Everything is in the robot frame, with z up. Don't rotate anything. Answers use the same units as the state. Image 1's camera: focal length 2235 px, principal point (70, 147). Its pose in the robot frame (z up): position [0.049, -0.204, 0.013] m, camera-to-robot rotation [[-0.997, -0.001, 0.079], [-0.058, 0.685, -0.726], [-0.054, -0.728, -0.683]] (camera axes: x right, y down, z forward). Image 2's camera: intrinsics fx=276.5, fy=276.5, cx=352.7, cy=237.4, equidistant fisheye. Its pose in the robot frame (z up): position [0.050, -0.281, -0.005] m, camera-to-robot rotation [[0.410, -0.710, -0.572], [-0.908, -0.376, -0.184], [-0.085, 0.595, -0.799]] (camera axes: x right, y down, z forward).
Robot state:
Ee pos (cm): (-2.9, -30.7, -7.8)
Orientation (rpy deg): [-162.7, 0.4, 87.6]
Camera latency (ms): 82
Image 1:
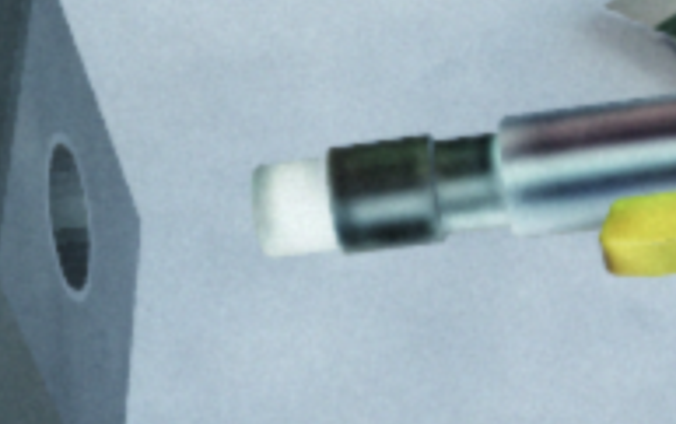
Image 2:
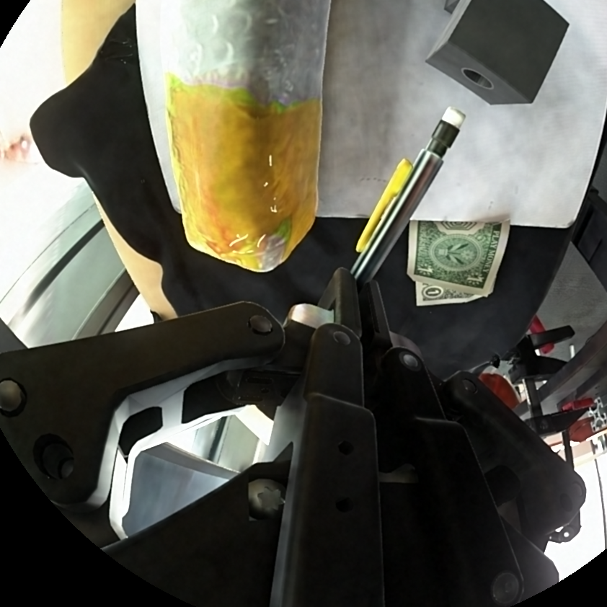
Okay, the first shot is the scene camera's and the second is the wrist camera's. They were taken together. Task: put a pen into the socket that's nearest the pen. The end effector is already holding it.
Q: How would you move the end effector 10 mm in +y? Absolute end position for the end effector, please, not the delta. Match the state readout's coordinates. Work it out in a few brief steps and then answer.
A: Now at (-2.9, -30.7, -7.8)
Move by (0.0, 1.0, 0.0)
x: -2.9 + 0.0 = -2.9
y: -30.7 + 1.0 = -29.7
z: -7.8 + 0.0 = -7.8
Answer: (-2.9, -29.7, -7.8)
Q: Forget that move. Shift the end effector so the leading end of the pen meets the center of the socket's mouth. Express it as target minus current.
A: (1.3, 0.0, -0.1)
